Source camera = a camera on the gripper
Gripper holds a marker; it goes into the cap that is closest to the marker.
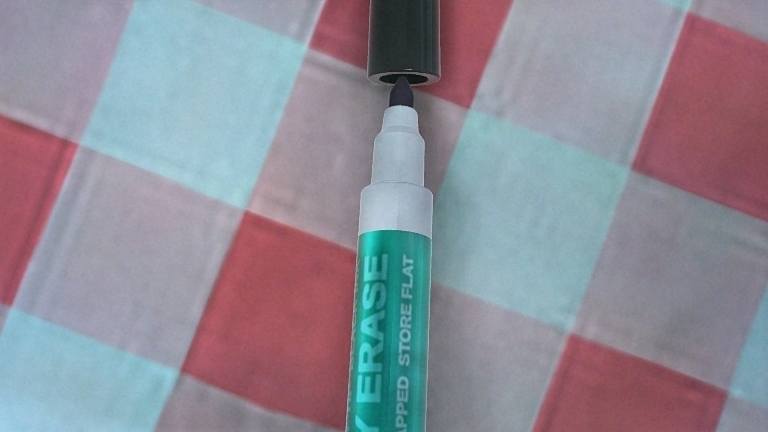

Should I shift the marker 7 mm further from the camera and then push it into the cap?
Not yet. Tilt the marker's rear end 16° further from the camera, pivoting on its leading end. Then make that move, and guide it straight in.
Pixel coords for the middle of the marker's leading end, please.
(402, 77)
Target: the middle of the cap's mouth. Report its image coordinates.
(403, 79)
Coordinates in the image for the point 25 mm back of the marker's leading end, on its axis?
(397, 187)
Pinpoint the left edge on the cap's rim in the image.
(379, 78)
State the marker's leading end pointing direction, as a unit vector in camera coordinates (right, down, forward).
[0.05, -0.95, 0.30]
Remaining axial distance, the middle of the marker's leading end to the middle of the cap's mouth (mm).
1 mm
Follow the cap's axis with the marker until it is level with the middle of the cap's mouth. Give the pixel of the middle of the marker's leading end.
(402, 72)
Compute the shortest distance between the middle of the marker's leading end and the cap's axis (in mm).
7 mm
